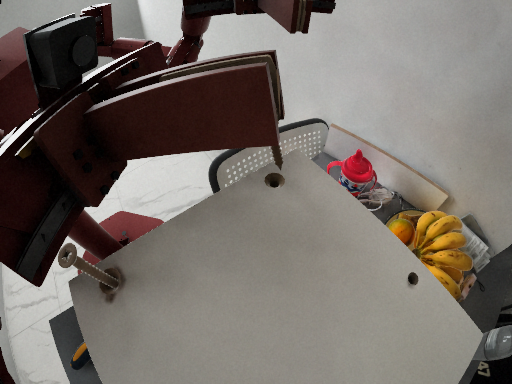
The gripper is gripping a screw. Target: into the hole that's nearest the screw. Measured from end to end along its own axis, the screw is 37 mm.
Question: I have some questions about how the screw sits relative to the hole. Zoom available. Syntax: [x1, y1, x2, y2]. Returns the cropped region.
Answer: [240, 110, 340, 210]
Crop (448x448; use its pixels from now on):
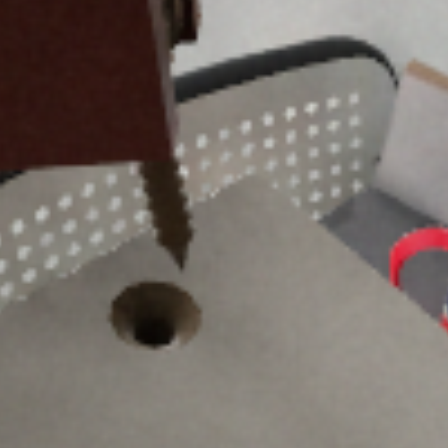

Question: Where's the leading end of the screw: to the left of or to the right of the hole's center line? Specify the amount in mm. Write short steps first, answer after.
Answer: Bottom at (183, 272), hole at (155, 315)
Gap along the axis ≈ 0.7 mm
Pushed straight in, it lands at (182, 278)
Its miss has a component of 24.2 px to the right
Scale that way ≈ 11.82 px/mm
Offset = 24.2 / 11.82 = 2.0 mm
Final answer: 2.0 mm right

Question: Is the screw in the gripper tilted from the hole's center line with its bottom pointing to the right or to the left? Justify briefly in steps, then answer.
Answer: Bottom at (183, 272)
10 mm back along its center line: (163, 185)
If it were straight, that would be at (191, 187)
The difference has a component of 28.6 px to the left
At about 12.77 px/mm, that's 28.6 / 12.77 = 2.2 mm
Its rear end leans asin(2.2 / 10) = 13° that way, so its bottom points to the right
Final answer: right

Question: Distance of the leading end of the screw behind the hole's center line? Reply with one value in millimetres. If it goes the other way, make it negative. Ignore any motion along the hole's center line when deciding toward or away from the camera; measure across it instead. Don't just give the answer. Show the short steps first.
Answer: Bottom at (183, 272), hole at (155, 315)
Gap along the axis ≈ 0.7 mm
Pushed straight in, it lands at (182, 278)
Its miss has a component of 39.5 px away from the viewer
Scale that way ≈ 8.91 px/mm
Offset = 39.5 / 8.91 = 4.4 mm
Final answer: 4.4
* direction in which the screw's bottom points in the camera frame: [0.24, 0.62, 0.75]
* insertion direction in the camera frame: [0.02, 0.60, 0.80]
